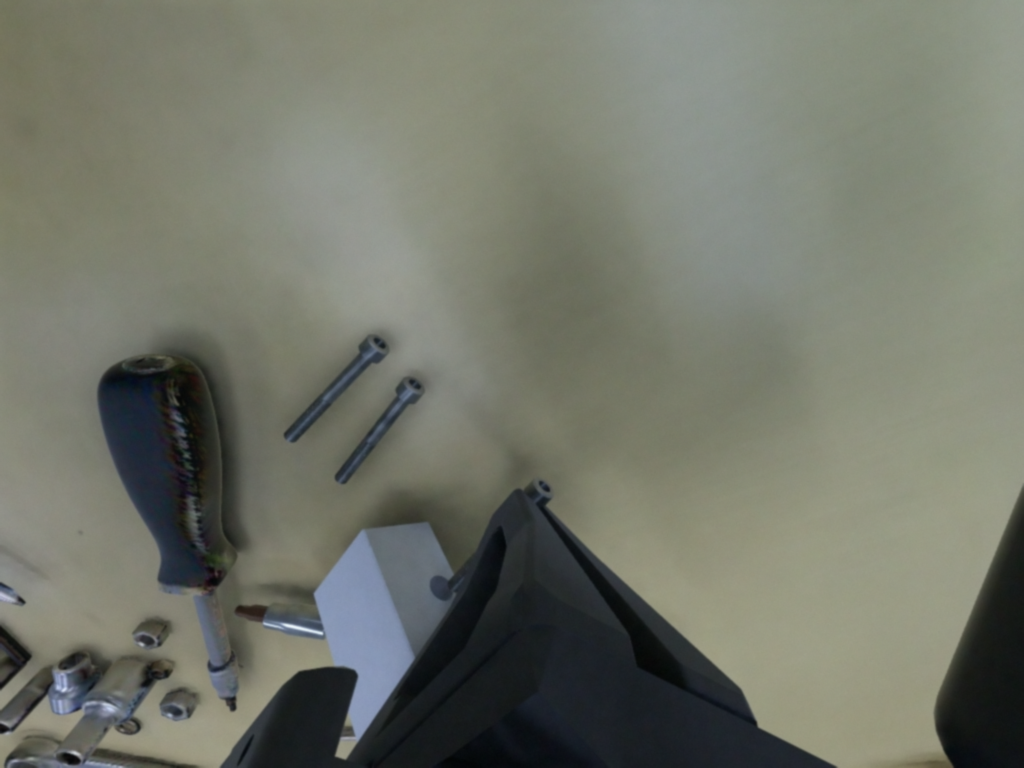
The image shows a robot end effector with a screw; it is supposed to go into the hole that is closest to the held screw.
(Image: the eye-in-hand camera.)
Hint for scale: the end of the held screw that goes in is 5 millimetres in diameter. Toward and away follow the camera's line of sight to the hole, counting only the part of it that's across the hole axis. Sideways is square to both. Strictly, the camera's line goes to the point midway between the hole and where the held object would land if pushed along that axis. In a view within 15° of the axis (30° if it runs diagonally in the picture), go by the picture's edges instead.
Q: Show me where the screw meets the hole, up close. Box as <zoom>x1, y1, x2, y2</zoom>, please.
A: <zoom>410, 550, 510, 650</zoom>
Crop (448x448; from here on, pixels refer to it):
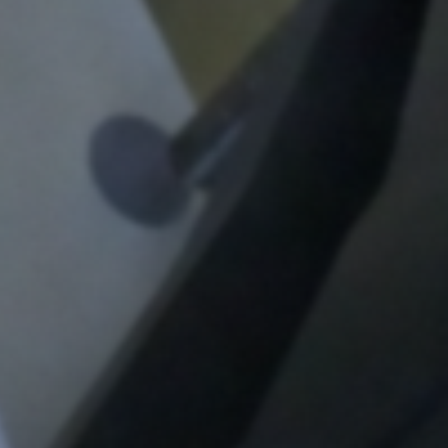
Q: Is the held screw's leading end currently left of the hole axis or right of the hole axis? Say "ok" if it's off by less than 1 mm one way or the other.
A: right
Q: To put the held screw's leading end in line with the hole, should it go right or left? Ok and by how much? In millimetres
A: left, 2.6 mm
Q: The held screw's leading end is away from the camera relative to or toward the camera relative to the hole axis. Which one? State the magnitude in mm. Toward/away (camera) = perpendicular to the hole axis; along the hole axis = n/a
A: away, 1.9 mm
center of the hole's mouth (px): (141, 169)
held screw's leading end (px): (192, 164)
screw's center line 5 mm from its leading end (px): (227, 125)
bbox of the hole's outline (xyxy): [88, 114, 192, 227]
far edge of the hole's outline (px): (172, 137)
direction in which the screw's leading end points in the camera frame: [-0.59, 0.74, 0.33]
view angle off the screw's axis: 48 degrees
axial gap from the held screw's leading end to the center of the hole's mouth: 2.2 mm
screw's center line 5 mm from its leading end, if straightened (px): (227, 126)
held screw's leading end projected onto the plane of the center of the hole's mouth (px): (176, 181)
